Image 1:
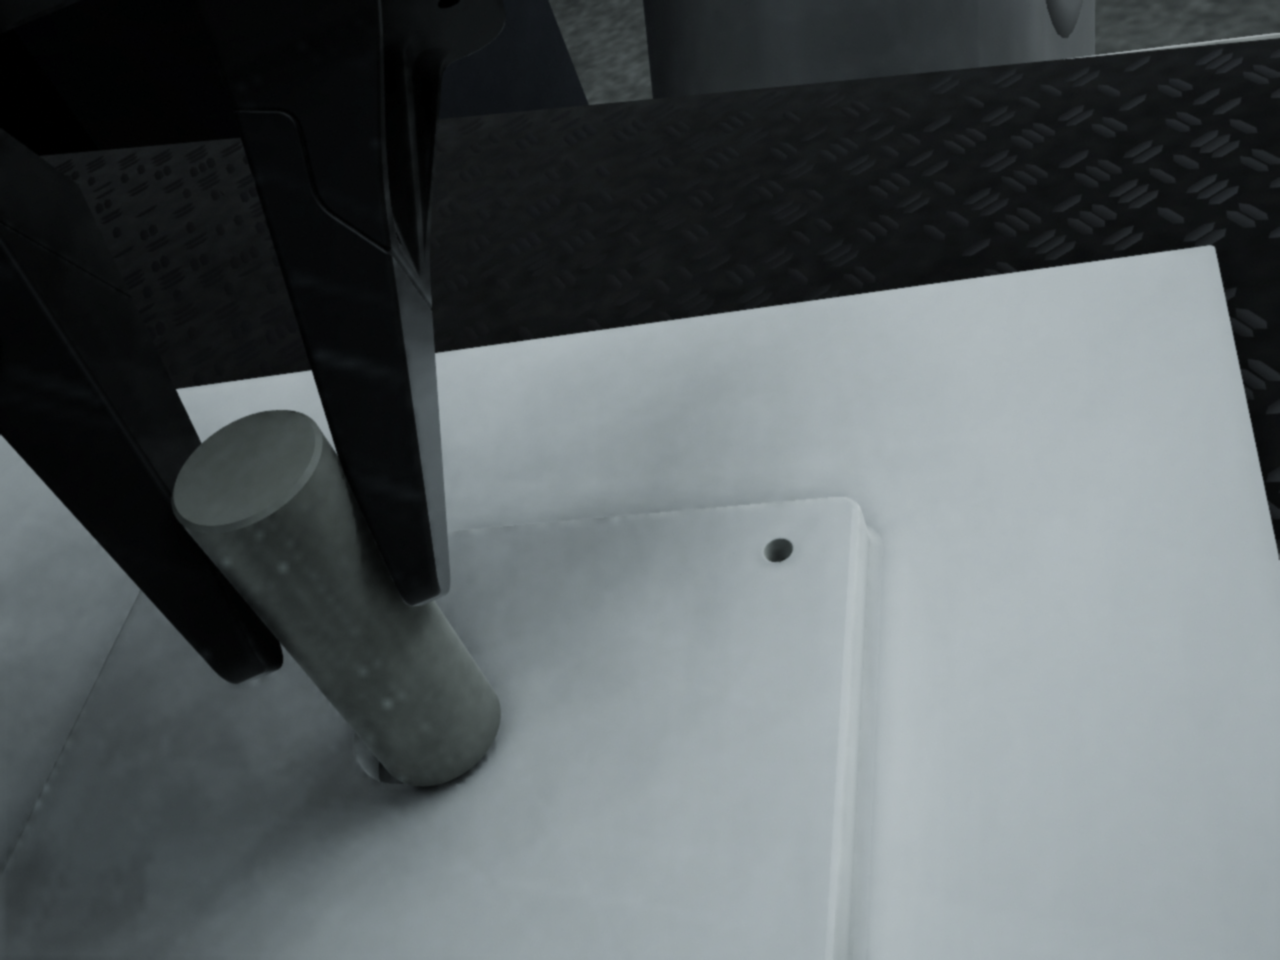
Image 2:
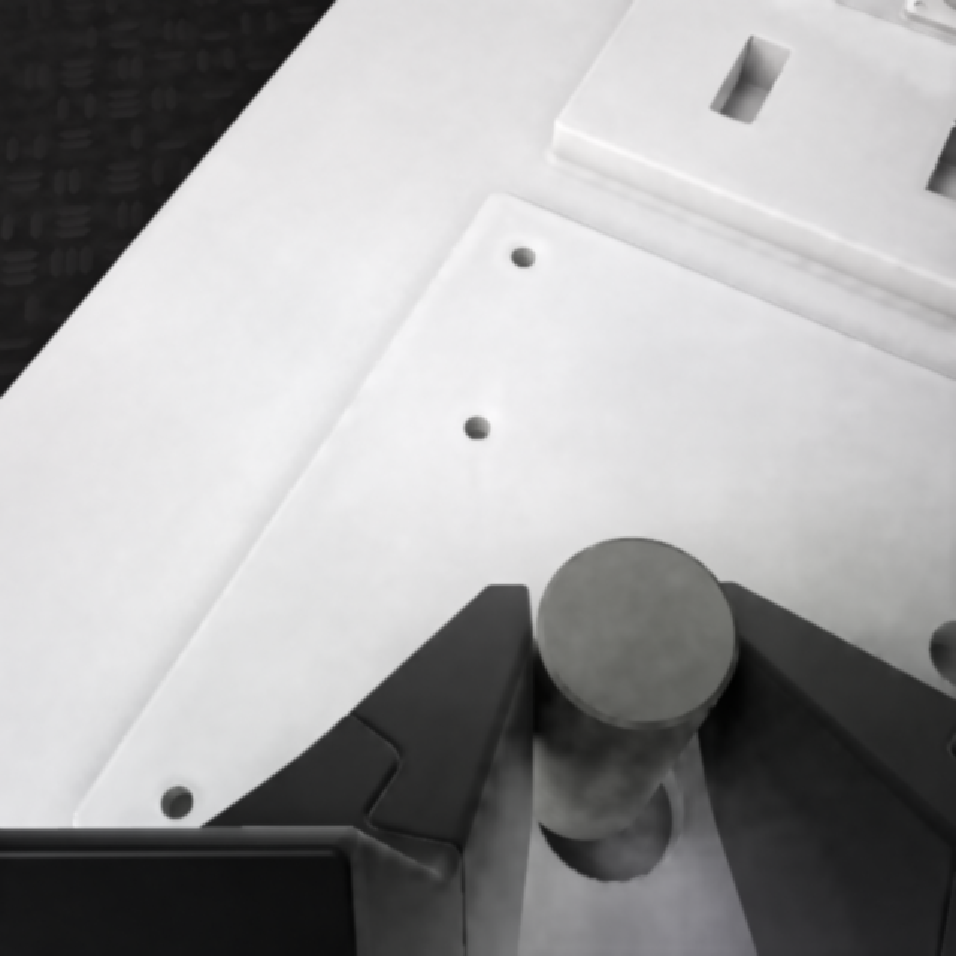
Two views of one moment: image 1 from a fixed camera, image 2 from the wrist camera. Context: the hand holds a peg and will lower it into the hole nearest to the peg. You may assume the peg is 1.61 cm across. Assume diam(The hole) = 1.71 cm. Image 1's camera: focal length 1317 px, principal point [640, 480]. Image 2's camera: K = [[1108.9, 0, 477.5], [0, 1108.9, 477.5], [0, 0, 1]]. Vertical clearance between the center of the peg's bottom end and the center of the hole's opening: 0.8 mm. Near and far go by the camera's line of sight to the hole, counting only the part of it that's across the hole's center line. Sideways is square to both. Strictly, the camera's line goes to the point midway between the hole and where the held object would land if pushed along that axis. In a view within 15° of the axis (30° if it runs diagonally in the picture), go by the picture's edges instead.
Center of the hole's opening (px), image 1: [416, 721]
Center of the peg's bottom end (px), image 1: [441, 729]
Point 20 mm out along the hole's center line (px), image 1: [343, 630]
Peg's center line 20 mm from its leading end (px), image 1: [372, 638]
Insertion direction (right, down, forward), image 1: [0.30, 0.66, 0.69]
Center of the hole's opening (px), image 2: [610, 804]
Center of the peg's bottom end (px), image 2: [583, 770]
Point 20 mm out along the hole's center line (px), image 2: [635, 767]
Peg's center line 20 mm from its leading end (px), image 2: [600, 726]
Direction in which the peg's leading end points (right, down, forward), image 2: [0.00, 0.46, 0.89]
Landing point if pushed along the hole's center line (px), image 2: [582, 772]
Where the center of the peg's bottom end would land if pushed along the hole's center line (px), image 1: [443, 733]
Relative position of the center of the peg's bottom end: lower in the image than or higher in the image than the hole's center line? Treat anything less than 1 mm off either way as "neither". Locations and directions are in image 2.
Higher
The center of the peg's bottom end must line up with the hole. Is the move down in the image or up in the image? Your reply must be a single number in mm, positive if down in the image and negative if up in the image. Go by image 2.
4
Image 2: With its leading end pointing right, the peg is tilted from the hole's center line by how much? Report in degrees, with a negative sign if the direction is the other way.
1.0
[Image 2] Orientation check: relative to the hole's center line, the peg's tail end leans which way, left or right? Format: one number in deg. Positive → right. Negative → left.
-1.0
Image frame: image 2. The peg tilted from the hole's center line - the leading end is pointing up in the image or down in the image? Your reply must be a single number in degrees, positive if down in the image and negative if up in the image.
0.9
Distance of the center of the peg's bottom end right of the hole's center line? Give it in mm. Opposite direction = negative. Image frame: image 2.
-3
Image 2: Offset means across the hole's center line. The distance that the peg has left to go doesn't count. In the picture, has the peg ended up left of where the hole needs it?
Yes
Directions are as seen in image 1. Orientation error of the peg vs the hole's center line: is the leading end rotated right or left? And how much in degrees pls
0.7° left
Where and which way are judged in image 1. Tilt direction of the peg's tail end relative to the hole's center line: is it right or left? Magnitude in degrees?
0.7° right
